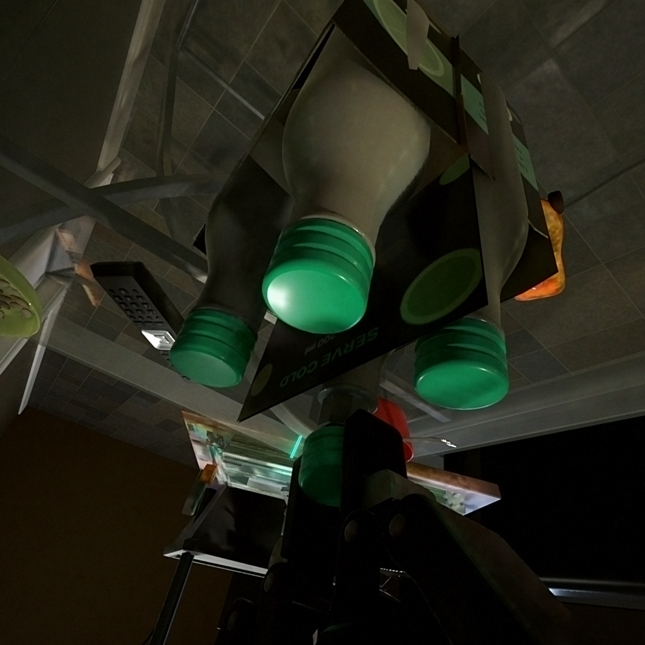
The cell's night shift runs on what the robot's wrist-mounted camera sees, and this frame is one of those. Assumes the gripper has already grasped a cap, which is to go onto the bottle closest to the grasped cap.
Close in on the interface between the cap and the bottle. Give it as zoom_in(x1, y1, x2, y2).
zoom_in(270, 370, 420, 520)
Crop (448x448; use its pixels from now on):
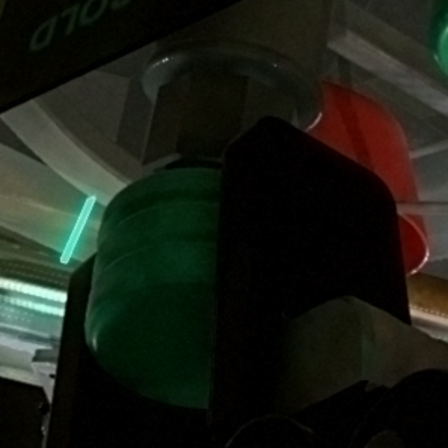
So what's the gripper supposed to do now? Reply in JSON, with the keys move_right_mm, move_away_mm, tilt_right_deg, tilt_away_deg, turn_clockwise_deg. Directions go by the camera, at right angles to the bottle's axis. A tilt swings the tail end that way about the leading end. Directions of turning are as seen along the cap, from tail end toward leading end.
{"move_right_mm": 0.2, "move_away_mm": 9.4, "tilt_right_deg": -5, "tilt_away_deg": 17, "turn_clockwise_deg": 0}
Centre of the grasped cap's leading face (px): (204, 234)
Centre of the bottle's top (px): (214, 187)
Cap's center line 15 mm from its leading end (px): (196, 348)
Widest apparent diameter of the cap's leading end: 210 px
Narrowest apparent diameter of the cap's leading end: 131 px
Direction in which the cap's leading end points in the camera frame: [0.09, -0.58, 0.81]
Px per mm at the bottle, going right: 7.6
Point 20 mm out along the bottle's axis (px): (187, 340)
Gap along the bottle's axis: 10.0 mm
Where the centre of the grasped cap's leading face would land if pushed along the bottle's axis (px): (218, 158)
